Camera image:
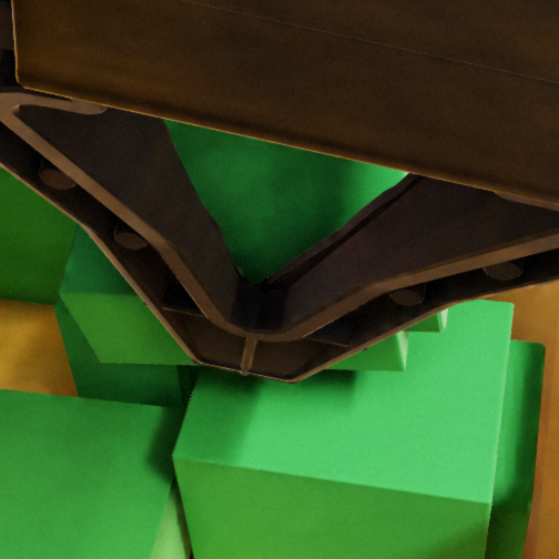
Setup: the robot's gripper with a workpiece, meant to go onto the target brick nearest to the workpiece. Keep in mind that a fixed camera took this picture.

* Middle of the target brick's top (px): [348, 375]
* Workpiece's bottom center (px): [266, 261]
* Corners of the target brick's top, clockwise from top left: [229, 269], [516, 300], [493, 505], [168, 457]
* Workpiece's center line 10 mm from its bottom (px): [250, 213]
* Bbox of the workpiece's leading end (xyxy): [100, 163, 428, 373]
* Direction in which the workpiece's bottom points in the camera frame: [0.24, 0.54, 0.81]
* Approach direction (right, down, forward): [0.10, 0.66, 0.75]
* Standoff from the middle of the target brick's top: 9.2 mm
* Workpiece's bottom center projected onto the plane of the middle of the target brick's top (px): [271, 310]
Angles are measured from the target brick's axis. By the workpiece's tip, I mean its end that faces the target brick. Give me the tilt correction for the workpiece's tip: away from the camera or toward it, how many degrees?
Toward the camera, 7.9°
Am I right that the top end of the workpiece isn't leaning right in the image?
Yes
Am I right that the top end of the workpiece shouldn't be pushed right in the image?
No
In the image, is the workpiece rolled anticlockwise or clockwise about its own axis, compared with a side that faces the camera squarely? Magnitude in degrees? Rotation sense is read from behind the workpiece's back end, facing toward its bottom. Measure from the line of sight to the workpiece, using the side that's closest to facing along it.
24.1° clockwise
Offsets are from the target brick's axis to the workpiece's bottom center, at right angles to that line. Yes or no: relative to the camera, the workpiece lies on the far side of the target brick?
Yes
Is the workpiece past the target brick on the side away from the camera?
Yes
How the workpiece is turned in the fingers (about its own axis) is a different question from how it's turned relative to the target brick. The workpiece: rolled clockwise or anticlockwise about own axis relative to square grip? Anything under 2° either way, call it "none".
none
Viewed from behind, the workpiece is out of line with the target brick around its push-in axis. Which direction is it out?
Counterclockwise
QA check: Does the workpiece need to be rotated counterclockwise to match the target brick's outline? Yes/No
No
